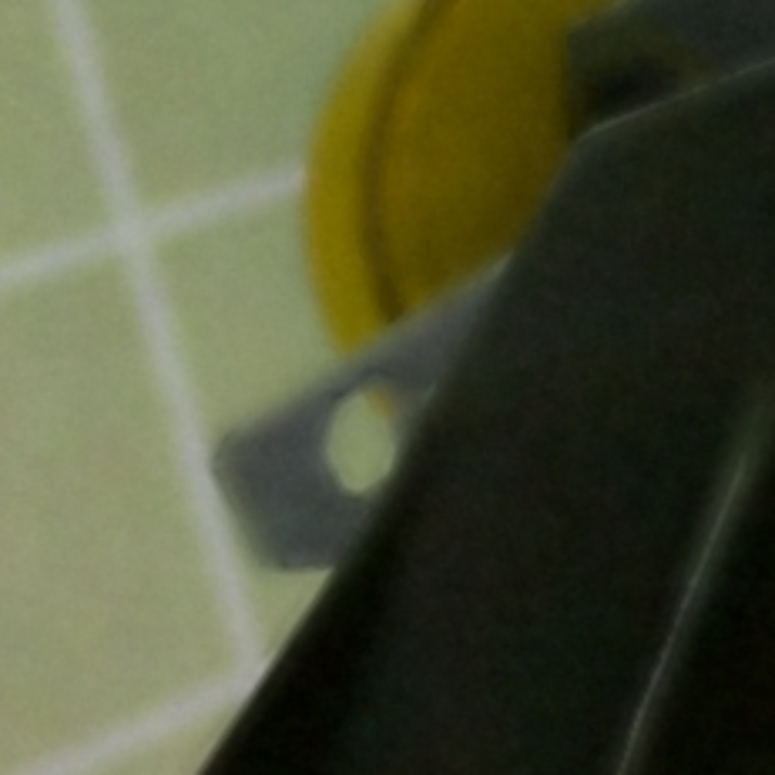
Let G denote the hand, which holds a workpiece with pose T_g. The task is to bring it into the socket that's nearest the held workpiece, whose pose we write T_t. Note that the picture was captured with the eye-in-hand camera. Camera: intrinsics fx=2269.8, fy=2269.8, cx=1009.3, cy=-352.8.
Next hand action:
Tilt the workpiece's back end 7.2° nearer to the camera, pivoting on its leading end. Shift the workpiece 0.6 mm toward the bottom of the picture and 3.5 mm further from the camera. Then slide it straight in.
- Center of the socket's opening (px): (384, 439)
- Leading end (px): (406, 427)
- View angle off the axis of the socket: 20.4°
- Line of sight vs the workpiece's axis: 28.1°
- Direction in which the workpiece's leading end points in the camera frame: [-0.67, 0.24, 0.70]
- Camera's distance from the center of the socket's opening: 14.6 cm
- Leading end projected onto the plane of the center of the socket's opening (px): (326, 430)
